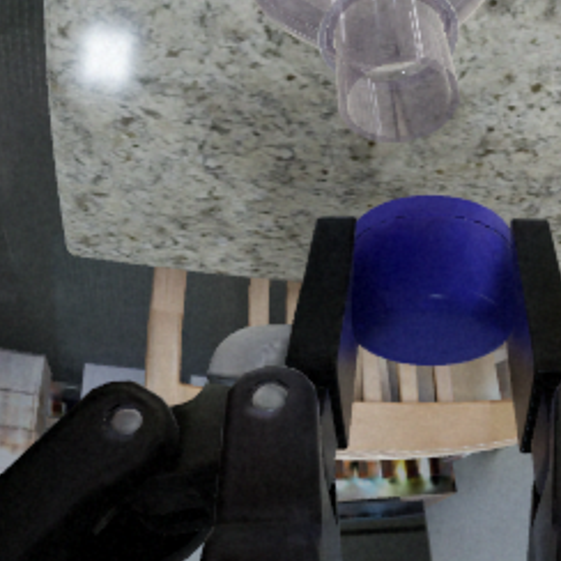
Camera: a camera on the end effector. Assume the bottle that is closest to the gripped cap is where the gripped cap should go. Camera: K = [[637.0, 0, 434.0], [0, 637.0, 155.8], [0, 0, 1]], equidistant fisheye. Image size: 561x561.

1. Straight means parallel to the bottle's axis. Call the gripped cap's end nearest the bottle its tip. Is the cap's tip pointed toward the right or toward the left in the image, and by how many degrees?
Toward the right, 9°

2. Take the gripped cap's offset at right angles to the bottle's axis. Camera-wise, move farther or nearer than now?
Nearer

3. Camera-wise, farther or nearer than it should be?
Farther

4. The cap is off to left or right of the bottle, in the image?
Right

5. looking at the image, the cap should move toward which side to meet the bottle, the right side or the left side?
the left side

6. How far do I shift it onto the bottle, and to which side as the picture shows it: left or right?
1 mm to the left
